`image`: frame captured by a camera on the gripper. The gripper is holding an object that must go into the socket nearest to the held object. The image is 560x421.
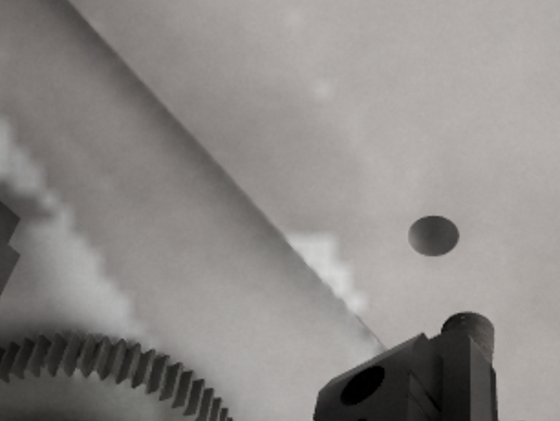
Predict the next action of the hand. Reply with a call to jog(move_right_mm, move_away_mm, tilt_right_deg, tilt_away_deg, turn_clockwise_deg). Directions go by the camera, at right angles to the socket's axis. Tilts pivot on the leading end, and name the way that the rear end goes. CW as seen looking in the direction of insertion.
jog(-4.9, 4.5, 7, 3, 0)
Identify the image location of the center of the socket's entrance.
(433, 236)
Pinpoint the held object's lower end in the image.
(468, 332)
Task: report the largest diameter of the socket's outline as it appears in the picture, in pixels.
50 px
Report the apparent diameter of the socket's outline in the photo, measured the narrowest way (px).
39 px
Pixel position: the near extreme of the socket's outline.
(431, 216)
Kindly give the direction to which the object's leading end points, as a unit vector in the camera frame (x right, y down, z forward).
[0.08, -0.50, 0.86]
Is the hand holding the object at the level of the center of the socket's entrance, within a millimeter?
No
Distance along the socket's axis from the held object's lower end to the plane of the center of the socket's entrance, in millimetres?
29.7 mm
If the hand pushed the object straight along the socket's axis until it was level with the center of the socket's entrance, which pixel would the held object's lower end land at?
(459, 215)
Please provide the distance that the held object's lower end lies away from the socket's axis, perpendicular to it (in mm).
6.6 mm
